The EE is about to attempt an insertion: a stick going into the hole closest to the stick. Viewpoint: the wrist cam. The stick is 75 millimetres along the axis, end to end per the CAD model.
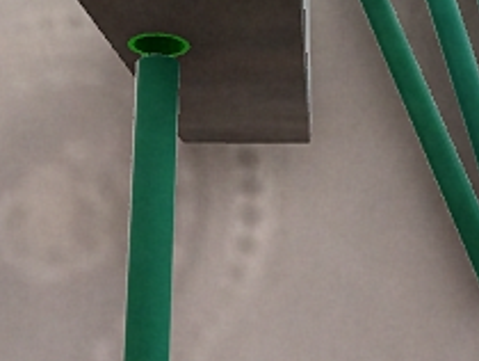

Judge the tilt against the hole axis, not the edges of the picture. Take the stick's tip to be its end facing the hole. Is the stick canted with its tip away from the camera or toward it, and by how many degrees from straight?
Tip toward the camera, 4.7°
